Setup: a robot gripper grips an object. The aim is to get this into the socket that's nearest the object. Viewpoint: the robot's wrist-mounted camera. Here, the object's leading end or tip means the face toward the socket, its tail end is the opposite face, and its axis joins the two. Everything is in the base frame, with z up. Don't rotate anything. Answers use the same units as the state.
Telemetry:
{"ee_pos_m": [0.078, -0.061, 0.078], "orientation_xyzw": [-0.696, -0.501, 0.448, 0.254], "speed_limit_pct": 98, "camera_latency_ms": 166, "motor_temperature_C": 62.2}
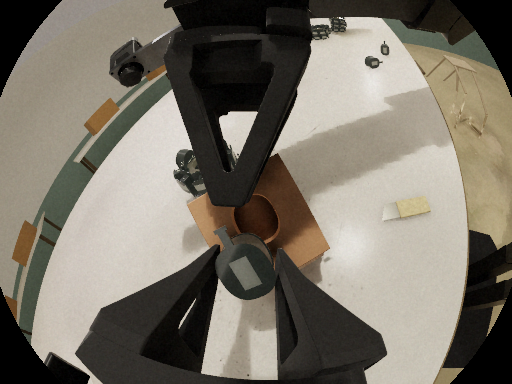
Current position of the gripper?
[0.078, -0.061, 0.078]
